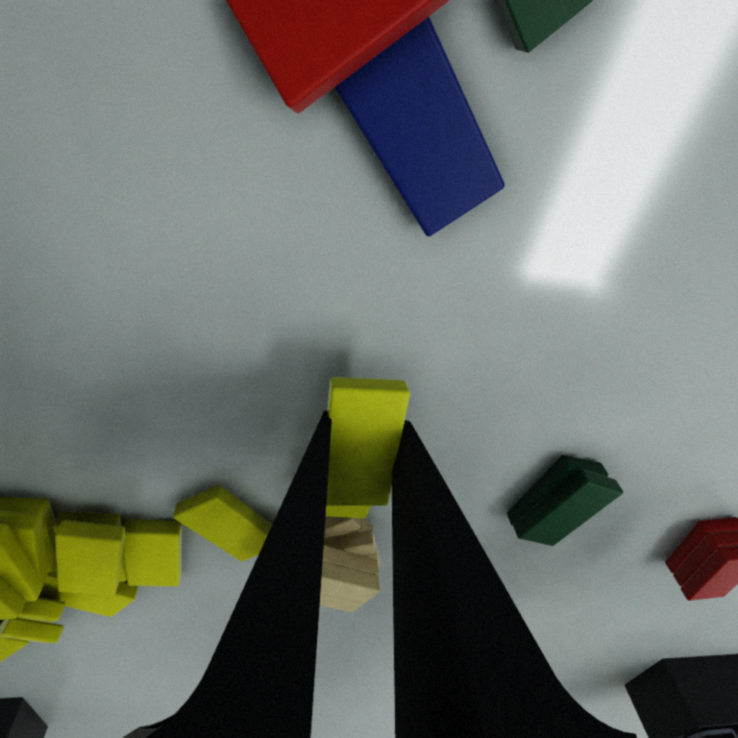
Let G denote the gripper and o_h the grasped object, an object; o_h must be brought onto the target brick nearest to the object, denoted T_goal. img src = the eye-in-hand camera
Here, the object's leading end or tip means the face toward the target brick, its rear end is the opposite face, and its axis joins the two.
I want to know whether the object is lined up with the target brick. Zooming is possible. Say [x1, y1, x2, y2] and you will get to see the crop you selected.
[200, 220, 590, 610]
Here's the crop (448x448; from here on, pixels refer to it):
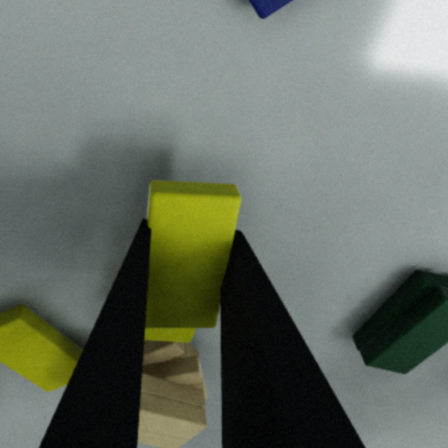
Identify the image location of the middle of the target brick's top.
(174,302)
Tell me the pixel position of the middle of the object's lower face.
(183,250)
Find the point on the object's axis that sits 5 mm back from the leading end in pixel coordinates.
(185,262)
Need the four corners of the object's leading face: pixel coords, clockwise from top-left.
(149,178), (237,182), (212,311), (136,310)
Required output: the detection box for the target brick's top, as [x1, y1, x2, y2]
[126, 251, 229, 344]
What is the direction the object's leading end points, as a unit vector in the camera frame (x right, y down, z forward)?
[-0.13, -0.49, 0.86]
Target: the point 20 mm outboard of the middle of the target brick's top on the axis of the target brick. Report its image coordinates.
(180,362)
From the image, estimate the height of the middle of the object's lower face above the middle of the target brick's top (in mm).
6 mm
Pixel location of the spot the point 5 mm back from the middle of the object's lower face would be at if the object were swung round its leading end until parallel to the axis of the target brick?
(185,265)
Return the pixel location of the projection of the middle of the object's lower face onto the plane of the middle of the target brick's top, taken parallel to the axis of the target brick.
(181,234)
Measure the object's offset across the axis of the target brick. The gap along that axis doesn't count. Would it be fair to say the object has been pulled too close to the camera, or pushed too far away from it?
pulled
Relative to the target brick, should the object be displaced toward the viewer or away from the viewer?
Away from the viewer
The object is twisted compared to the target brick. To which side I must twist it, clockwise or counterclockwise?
Clockwise
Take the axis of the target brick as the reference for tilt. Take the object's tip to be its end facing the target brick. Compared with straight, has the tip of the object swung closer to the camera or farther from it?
farther
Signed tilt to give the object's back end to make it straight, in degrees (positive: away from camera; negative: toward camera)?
+10°
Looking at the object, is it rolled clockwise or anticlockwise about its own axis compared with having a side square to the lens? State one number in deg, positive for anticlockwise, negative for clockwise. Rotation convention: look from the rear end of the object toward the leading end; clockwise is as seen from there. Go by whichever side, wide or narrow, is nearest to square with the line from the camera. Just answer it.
-15
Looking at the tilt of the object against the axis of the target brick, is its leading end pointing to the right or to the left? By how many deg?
left, 2 degrees
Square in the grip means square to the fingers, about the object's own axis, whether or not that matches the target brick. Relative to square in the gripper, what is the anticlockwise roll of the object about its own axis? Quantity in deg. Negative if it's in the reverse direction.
6
